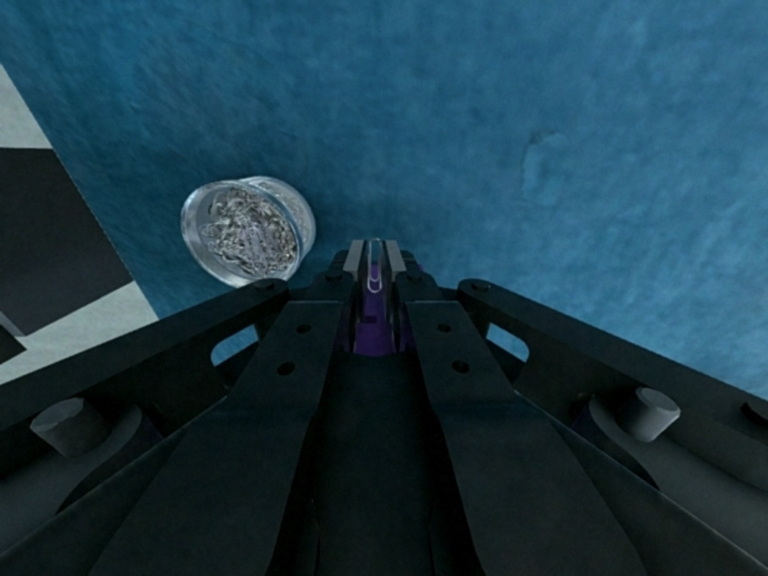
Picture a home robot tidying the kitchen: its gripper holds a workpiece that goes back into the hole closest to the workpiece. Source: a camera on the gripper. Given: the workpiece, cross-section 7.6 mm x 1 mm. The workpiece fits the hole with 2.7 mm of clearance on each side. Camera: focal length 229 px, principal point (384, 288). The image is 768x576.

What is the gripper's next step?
Tilt the workpiece's tail end 9° to the near side, pivoting on its leading end. Turn it 14° counterclockwise, as seen from its tail end. Move the workpiece 6 mm left and 15 mm to the near side. Then push it straight in.
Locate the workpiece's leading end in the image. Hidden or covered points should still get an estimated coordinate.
(374, 292)
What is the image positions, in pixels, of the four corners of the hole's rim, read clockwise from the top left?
(351, 315), (377, 315), (377, 323), (350, 323)
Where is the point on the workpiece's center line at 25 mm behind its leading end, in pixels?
(374, 245)
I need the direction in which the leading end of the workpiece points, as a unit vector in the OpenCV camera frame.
[-0.02, 0.93, 0.36]
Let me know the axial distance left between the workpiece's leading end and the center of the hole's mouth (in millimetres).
6 mm
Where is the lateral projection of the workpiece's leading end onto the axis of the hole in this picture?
(363, 308)
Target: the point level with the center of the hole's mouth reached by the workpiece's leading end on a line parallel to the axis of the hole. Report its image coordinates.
(374, 302)
